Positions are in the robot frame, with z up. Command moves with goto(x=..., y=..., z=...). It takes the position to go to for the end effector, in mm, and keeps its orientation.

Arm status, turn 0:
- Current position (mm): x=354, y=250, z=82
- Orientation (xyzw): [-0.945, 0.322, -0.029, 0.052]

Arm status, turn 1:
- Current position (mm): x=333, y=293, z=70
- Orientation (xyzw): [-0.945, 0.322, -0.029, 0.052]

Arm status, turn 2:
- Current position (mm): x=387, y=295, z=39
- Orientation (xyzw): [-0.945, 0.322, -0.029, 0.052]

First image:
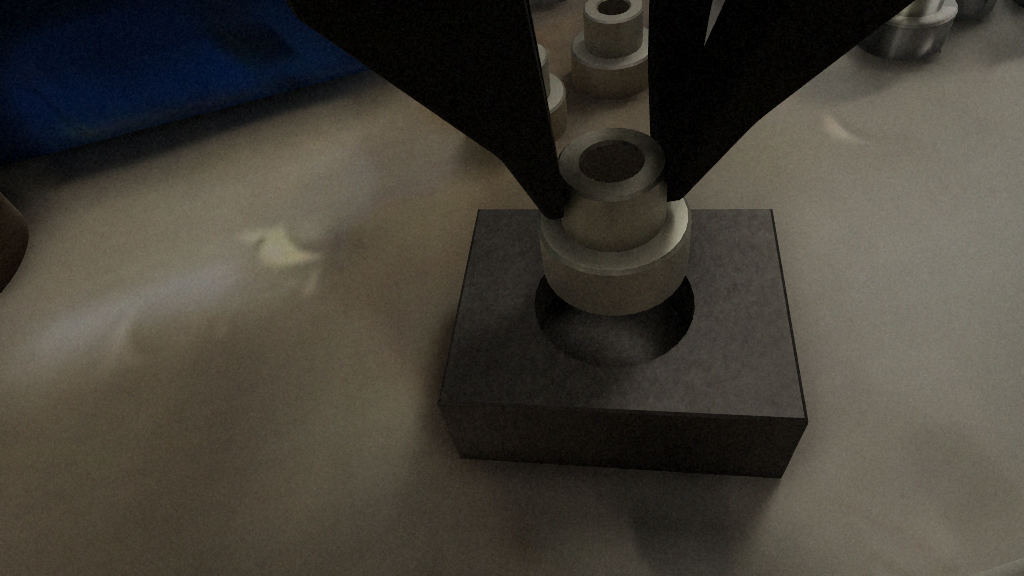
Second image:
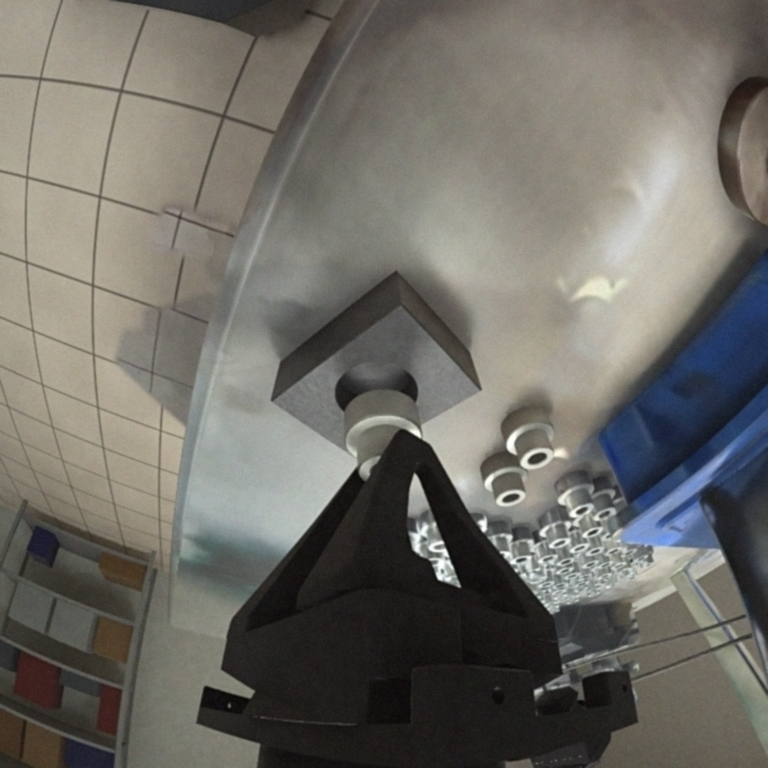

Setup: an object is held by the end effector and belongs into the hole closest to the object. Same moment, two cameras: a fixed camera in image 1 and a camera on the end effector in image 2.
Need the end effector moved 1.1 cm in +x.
goto(x=398, y=295, z=39)
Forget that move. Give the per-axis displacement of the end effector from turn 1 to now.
x=54, y=2, z=-31
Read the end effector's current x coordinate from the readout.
387
